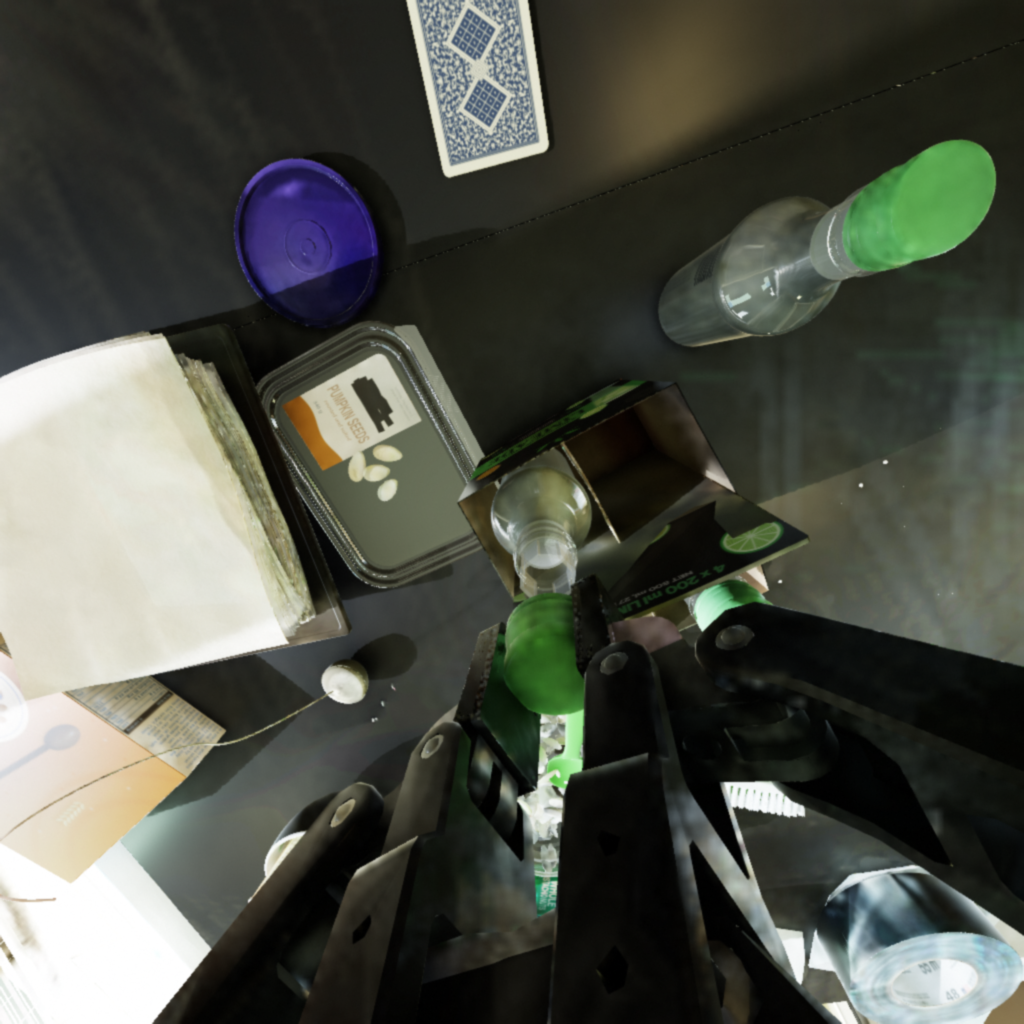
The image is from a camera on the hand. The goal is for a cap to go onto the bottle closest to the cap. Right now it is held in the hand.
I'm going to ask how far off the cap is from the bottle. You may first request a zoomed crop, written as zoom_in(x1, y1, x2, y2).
zoom_in(440, 460, 670, 690)
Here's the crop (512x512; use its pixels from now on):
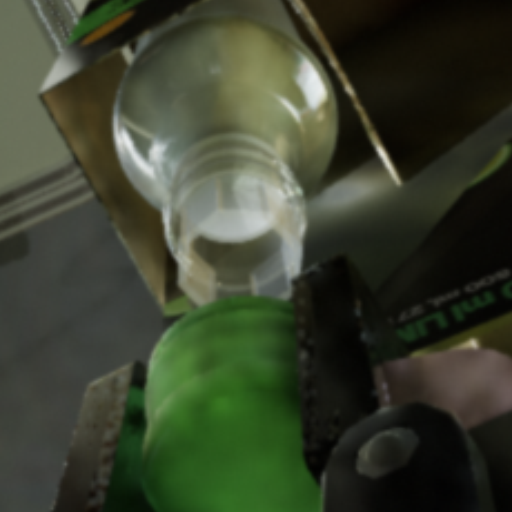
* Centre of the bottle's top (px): x=239, y=265
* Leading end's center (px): x=248, y=379
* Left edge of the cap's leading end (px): x=148, y=388
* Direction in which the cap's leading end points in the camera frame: [0.02, -0.38, 0.92]
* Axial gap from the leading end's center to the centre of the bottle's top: 30.2 mm
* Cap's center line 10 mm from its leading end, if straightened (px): x=253, y=431
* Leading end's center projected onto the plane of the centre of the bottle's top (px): x=237, y=265

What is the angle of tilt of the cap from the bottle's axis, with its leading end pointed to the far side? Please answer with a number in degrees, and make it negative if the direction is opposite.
-4.4

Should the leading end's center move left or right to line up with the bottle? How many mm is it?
0.4 mm right

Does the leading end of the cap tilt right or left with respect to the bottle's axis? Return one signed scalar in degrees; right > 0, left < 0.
-0.4
